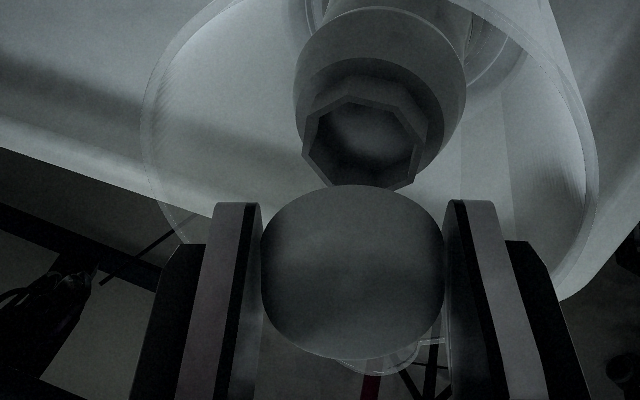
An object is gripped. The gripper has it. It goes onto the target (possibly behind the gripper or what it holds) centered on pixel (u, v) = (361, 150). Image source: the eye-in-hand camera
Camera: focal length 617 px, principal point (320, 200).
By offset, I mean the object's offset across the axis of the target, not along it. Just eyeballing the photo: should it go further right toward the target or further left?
It should go further left.
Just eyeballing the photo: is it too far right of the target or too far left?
It's too far right.
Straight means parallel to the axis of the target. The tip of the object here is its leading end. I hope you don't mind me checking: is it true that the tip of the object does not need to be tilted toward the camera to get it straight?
No
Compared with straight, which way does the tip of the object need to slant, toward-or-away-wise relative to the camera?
Toward the camera
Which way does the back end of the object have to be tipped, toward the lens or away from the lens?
Away from the lens
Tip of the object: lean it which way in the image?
Right
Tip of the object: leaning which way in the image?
Left
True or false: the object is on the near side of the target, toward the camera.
False
